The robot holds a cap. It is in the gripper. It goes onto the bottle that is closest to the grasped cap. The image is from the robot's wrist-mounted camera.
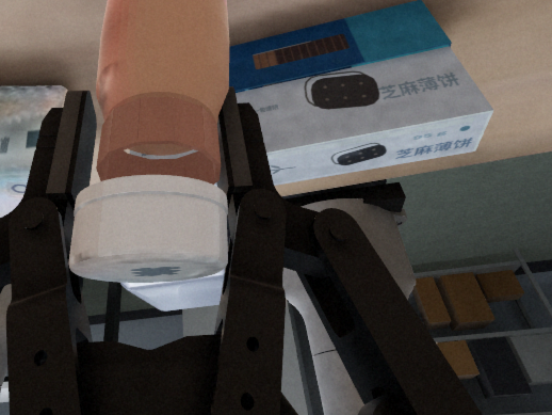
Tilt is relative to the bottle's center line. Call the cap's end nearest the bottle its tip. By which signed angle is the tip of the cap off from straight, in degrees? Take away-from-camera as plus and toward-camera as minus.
-7°

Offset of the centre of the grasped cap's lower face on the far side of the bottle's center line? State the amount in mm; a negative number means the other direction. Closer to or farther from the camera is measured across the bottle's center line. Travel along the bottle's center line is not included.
2.6

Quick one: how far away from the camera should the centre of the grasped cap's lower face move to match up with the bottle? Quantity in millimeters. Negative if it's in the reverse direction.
-2.6

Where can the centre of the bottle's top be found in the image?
(159, 175)

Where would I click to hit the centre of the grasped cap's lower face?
(152, 201)

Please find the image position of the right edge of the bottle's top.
(221, 174)

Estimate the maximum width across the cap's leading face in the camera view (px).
151

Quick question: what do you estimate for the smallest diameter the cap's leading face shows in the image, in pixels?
48

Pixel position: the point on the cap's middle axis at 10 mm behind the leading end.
(151, 240)

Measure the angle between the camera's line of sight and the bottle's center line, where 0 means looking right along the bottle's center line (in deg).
62

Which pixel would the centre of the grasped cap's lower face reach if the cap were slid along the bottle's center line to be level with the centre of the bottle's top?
(153, 179)
